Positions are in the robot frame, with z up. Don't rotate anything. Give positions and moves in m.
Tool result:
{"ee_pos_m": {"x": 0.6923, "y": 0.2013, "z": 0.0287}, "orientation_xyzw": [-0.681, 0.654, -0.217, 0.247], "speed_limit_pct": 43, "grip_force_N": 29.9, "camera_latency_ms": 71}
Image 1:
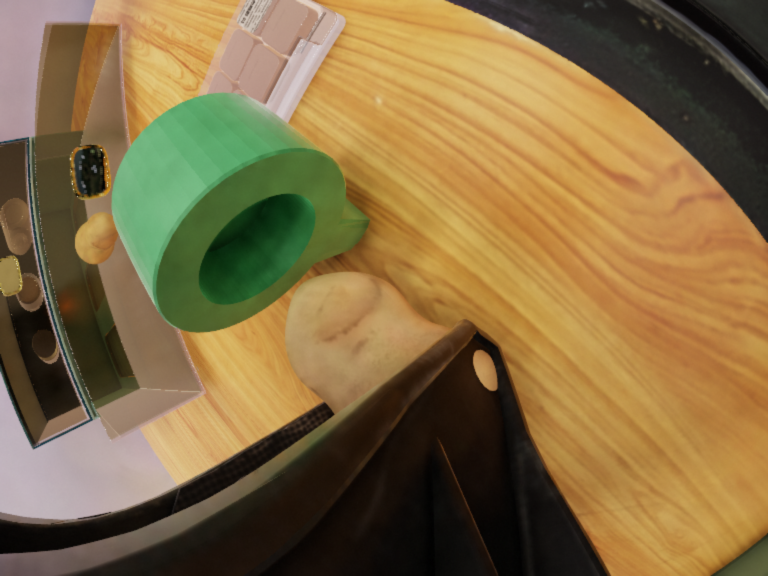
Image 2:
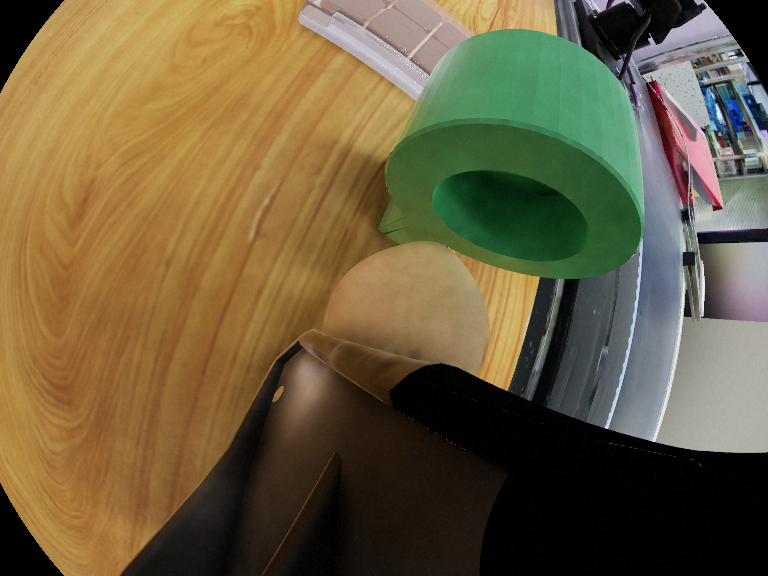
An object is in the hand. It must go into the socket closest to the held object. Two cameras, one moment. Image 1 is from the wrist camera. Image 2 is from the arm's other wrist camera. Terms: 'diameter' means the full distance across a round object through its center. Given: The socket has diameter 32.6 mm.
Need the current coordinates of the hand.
{"x": 0.6923, "y": 0.2013, "z": 0.0287}
